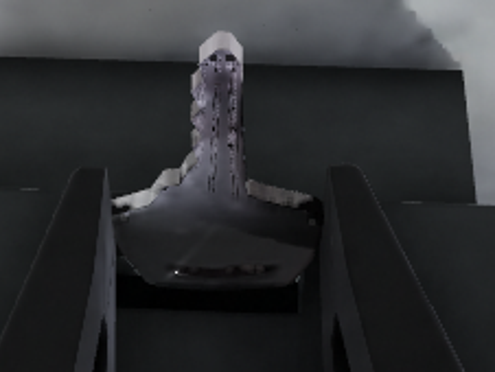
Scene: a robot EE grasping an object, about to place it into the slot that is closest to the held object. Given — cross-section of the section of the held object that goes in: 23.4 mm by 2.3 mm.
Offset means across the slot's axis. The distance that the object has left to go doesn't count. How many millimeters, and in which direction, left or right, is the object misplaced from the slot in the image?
3.1 mm, right

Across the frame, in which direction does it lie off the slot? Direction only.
right

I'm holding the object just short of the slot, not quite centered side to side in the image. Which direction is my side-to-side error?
Rightward.

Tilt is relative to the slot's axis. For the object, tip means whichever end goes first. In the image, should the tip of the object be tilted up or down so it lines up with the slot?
up

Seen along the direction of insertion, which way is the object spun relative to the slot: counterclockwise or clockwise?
It's spun counterclockwise.

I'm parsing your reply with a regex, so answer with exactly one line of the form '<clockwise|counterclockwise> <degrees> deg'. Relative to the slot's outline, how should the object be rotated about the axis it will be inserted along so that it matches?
clockwise 2 deg

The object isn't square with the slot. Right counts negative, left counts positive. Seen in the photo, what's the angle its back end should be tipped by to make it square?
2°

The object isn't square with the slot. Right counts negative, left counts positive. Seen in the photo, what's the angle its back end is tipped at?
-2°

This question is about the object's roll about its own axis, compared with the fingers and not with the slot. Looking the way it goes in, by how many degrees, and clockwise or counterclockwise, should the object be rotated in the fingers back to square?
It should be rotated 2° counterclockwise back to square.
